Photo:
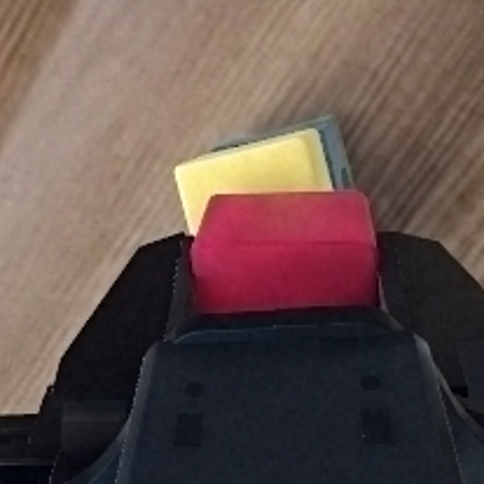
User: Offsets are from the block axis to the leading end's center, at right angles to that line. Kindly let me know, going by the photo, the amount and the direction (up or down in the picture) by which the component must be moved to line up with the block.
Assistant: Down, 8.2 mm

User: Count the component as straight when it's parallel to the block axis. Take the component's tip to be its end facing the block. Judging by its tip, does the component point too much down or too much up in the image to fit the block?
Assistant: up

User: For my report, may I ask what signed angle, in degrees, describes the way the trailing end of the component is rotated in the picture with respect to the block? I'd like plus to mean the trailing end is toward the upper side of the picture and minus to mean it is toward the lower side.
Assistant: -10°

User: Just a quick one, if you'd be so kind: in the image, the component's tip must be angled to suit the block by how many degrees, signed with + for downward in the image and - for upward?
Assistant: +10°

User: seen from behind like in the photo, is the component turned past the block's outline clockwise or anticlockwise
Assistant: clockwise

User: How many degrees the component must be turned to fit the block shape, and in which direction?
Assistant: 12° counterclockwise

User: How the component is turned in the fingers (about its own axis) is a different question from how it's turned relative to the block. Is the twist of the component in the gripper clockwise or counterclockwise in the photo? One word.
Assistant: clockwise

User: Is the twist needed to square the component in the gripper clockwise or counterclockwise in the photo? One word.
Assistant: counterclockwise

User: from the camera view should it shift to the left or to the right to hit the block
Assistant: to the left

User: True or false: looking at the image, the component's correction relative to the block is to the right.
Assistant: False

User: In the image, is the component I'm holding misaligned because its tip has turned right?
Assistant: No

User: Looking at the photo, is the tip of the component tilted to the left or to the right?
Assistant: To the left.

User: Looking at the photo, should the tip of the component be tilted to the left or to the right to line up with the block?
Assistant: To the right.
